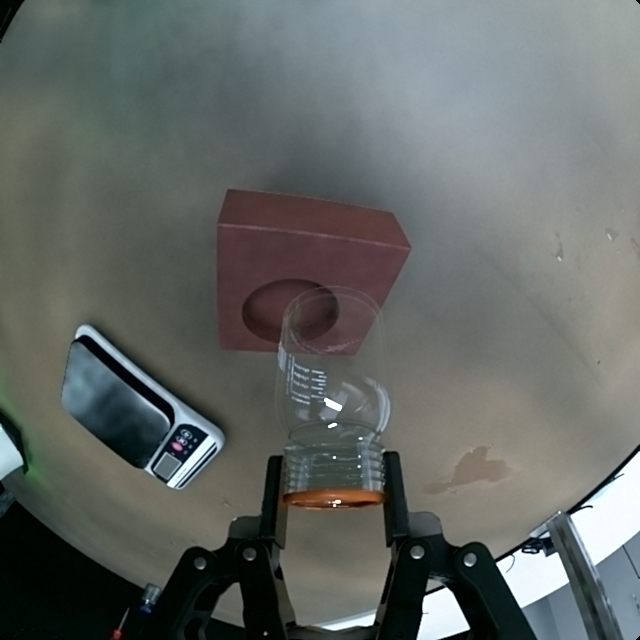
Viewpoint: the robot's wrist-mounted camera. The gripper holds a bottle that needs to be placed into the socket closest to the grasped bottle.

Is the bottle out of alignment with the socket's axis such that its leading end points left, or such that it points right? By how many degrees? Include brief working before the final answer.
Leading end at (332, 318)
50 mm back along its center line: (333, 398)
If it were straight, that would be at (346, 398)
The difference has a component of 12.2 px left
At about 2.1 px/mm, that's 12.2 / 2.1 = 5.8 mm
Its tail end leans asin(5.8 / 50) = 7° that way, so its leading end points right
So: 7 degrees right
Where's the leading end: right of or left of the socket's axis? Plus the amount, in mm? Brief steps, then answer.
Leading end at (332, 318), socket at (290, 315)
Gap along the axis ≈ 5.2 mm
Pushed straight in, it lands at (331, 311)
Its miss has a component of 41.0 px right
Scale that way ≈ 1.73 px/mm
Offset = 41.0 / 1.73 = 23.7 mm
So: 23.7 mm right
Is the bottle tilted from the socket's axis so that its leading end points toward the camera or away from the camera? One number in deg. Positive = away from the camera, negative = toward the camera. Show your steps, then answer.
If it were straight, the bottle would be seen about 51° from end-on
It's seen about 49° from end-on
Its tail end leans 51 - 49 = 2° toward the camera, so its leading end points away from the camera
So: +2
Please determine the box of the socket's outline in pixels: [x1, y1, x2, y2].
[241, 278, 339, 343]
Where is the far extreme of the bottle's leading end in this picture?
(333, 345)
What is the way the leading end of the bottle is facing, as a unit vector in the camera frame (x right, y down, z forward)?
[0.01, -0.76, 0.65]
